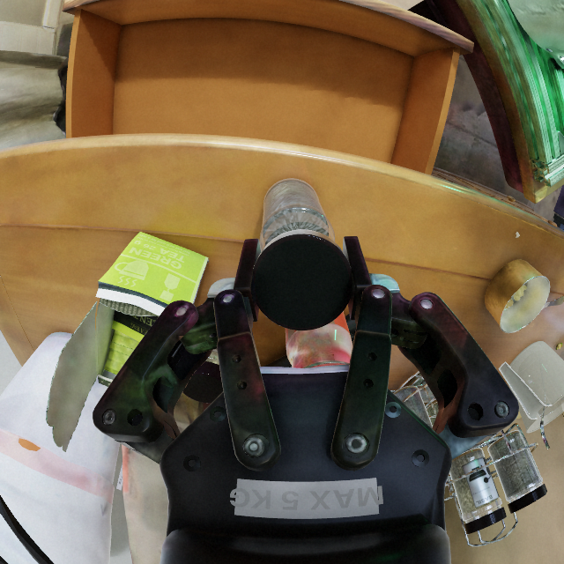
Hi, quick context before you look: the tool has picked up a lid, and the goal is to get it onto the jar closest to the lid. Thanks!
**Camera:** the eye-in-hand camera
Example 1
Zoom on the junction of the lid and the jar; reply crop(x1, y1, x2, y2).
crop(220, 190, 380, 350)
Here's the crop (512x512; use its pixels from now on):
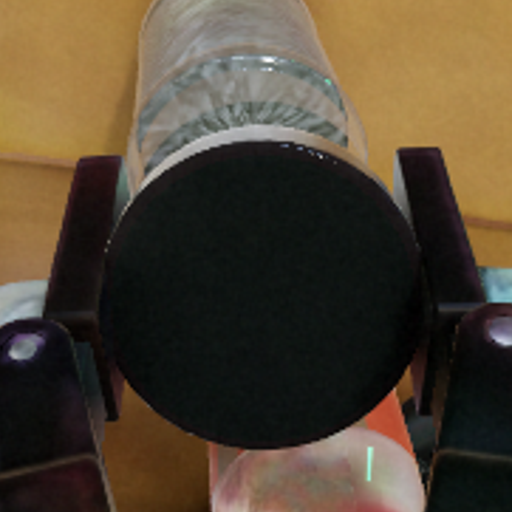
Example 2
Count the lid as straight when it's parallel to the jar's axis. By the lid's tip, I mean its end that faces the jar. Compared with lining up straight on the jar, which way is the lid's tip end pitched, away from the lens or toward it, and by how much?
Away from the lens, 15.5°
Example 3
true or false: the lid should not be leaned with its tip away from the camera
true
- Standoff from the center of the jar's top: 34 mm
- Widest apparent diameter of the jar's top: 244 px
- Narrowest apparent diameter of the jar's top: 217 px
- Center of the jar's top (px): [249, 173]
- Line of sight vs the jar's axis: 26.8 degrees
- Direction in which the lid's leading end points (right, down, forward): [0.07, -0.33, 0.94]
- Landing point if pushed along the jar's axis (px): [246, 173]
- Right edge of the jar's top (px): [370, 154]
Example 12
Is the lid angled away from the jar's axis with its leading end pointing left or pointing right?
Right
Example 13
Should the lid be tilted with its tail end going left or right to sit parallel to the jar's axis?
Right
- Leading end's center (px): [263, 276]
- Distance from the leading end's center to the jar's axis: 0 mm
